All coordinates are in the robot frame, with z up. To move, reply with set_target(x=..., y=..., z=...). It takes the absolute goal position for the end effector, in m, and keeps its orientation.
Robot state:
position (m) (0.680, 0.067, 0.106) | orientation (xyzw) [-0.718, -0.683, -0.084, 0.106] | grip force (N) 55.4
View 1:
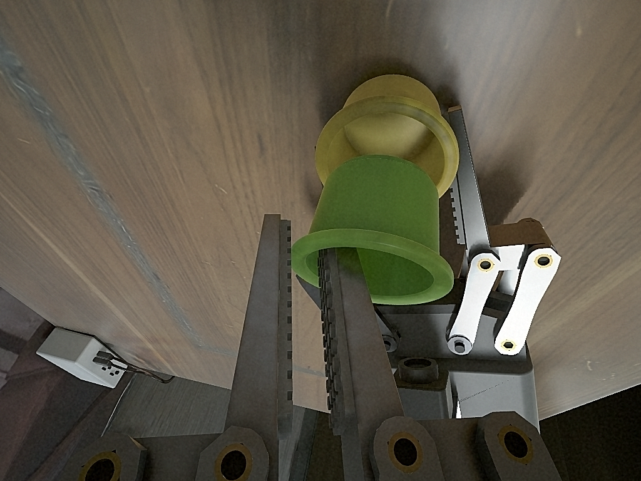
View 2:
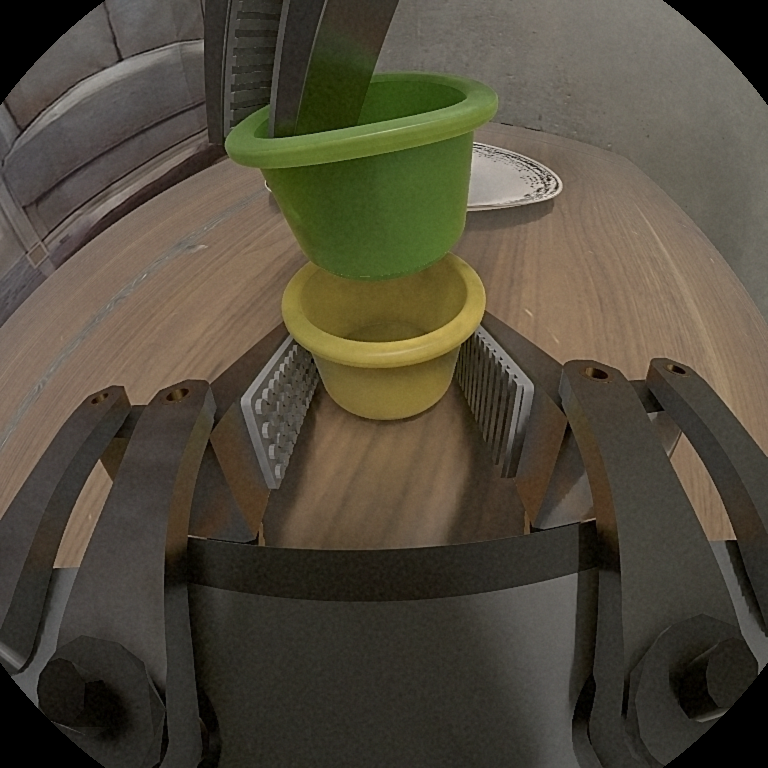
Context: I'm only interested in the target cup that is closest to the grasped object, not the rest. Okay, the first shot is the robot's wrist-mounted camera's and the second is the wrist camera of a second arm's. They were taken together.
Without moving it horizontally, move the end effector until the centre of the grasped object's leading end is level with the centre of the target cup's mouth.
set_target(x=0.680, y=0.067, z=0.091)
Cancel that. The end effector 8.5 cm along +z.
set_target(x=0.680, y=0.067, z=0.191)
